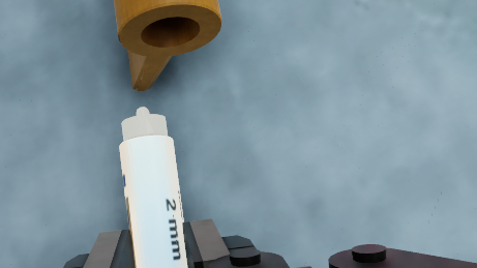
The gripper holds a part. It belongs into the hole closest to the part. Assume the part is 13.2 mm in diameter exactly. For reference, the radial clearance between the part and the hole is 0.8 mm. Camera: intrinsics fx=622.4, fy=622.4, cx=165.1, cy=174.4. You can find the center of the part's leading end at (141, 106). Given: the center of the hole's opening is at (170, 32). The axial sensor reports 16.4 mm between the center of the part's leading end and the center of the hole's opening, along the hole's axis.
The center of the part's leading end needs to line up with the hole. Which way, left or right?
right

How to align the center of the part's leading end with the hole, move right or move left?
right

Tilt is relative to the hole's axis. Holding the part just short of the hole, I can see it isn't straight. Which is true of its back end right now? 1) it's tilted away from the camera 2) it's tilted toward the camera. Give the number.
1

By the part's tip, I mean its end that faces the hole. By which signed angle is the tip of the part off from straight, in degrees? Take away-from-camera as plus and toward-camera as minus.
-5°

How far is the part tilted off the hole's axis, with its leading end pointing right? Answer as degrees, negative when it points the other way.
1

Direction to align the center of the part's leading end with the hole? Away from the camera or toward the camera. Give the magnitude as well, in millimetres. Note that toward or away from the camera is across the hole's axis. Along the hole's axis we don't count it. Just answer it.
toward, 4.3 mm

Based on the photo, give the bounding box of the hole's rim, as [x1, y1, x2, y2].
[141, 16, 200, 47]

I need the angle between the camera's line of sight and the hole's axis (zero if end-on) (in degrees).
62 degrees

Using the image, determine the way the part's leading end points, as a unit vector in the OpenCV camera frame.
[-0.12, -0.98, 0.18]

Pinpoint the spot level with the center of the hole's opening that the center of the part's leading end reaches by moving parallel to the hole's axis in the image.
(133, 46)

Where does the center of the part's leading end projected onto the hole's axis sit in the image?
(180, 94)

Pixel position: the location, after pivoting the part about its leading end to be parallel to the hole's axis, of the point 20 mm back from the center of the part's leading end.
(152, 185)
